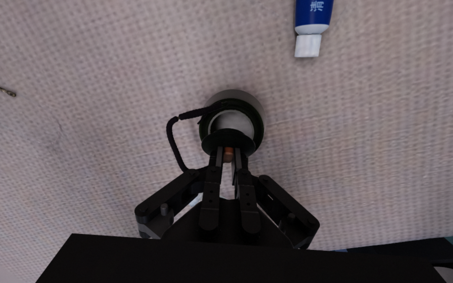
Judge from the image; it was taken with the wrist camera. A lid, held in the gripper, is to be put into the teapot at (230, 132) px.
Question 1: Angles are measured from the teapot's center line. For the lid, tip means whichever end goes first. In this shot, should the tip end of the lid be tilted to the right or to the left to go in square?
It should be tilted to the right.

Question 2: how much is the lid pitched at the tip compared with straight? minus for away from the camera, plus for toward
+36.4°
